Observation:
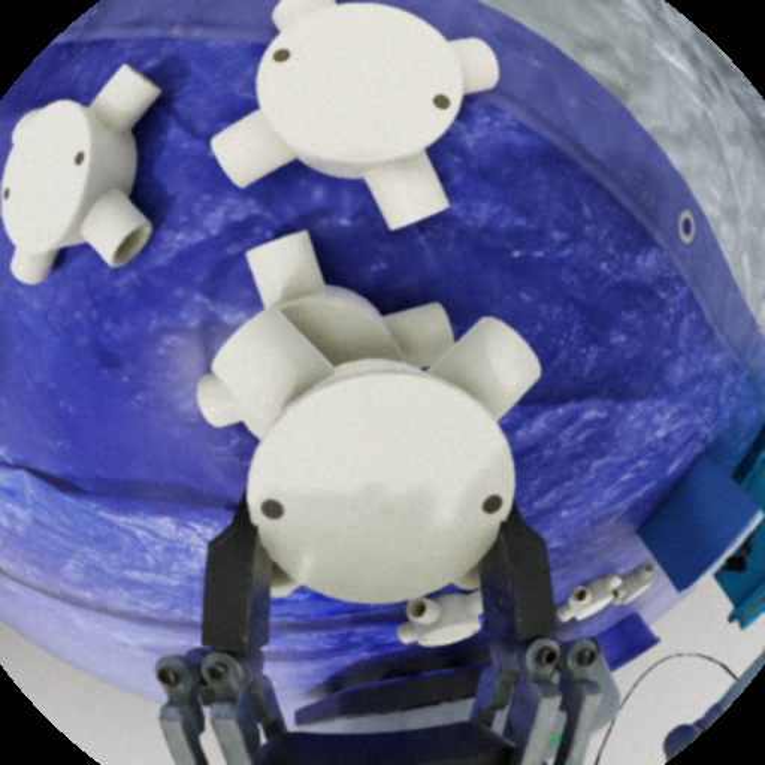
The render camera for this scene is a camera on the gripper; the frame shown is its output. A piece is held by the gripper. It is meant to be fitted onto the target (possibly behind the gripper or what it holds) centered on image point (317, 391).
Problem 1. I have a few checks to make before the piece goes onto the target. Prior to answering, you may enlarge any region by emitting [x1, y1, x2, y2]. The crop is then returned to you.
[120, 190, 590, 660]
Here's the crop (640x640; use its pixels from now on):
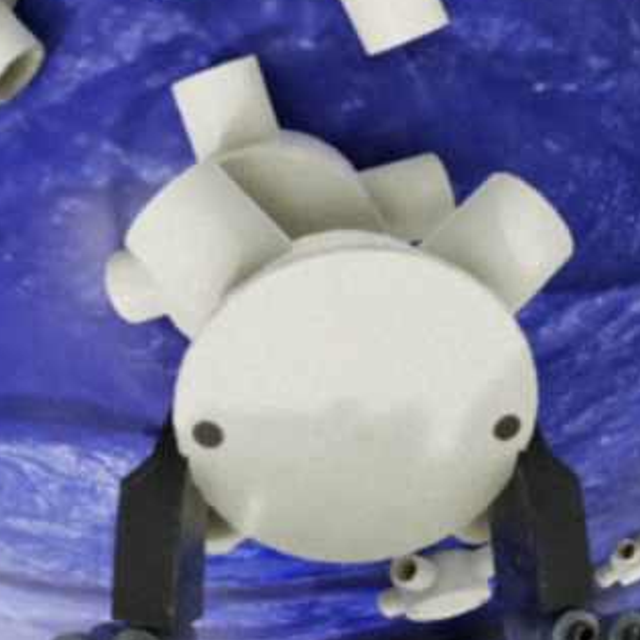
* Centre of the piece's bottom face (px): (346, 361)
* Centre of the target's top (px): (268, 274)
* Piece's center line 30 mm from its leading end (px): (359, 421)
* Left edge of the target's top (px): (149, 277)
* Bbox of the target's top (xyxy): [148, 149, 393, 370]
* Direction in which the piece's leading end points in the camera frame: [-0.10, -0.16, 0.98]
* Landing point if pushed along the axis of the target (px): (339, 318)

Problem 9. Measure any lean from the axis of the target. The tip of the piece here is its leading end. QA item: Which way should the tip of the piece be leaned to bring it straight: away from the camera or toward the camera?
The tip should be leaned 18° toward the camera.

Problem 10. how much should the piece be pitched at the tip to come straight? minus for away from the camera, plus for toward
+18°

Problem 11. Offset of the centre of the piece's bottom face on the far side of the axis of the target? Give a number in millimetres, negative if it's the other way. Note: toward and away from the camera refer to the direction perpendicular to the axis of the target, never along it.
14.7
